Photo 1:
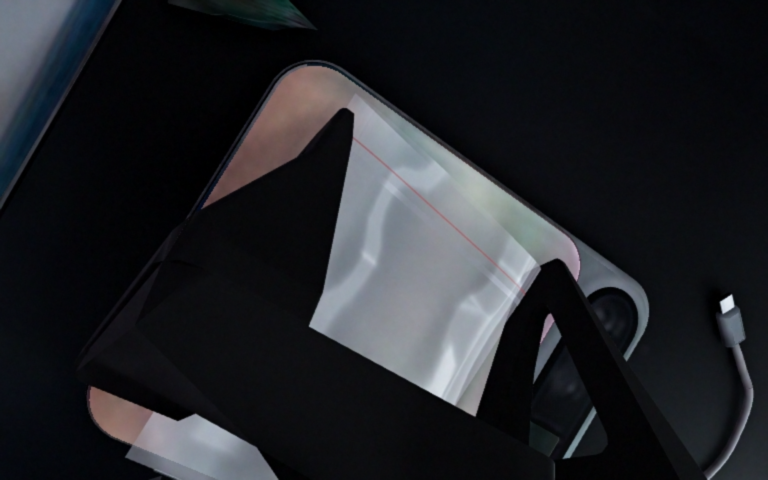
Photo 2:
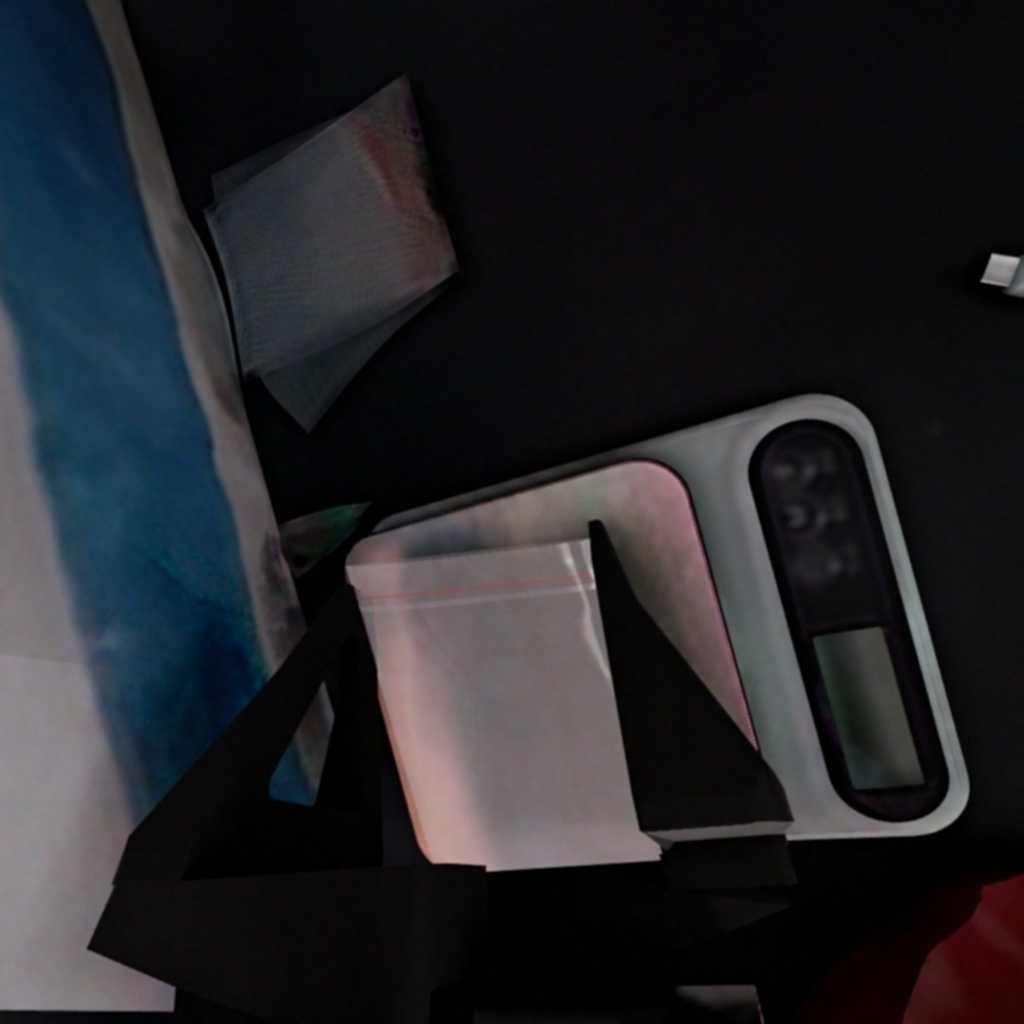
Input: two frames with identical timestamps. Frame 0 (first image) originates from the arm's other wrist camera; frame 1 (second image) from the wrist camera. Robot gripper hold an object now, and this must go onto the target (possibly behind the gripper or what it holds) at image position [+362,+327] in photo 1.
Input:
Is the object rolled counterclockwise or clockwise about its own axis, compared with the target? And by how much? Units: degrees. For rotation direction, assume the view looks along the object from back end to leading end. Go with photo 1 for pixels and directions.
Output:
Clockwise, 1°
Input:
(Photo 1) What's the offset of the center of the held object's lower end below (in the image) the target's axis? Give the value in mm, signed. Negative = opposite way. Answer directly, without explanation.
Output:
0
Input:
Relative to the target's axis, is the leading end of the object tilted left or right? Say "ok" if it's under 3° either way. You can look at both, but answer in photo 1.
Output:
ok
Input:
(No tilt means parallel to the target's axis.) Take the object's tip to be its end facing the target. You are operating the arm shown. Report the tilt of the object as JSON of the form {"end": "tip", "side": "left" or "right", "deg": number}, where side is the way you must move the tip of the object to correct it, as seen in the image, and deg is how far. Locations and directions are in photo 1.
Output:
{"end": "tip", "side": "right", "deg": 2}
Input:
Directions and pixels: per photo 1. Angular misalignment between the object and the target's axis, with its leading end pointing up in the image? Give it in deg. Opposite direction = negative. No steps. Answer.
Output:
+4
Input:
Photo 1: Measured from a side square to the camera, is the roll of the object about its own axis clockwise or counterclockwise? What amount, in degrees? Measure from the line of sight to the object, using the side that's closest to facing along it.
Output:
Counterclockwise, 25°
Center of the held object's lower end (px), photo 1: (356, 345)
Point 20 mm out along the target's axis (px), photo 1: (378, 347)
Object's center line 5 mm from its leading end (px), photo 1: (361, 352)
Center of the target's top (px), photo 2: (535, 688)
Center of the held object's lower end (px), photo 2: (511, 721)
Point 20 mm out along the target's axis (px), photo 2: (517, 716)
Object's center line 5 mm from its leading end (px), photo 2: (507, 730)
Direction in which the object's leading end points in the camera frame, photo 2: [0.23, -0.11, 0.97]
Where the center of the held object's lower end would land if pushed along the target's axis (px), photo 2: (526, 698)
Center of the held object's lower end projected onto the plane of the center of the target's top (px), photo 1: (346, 329)
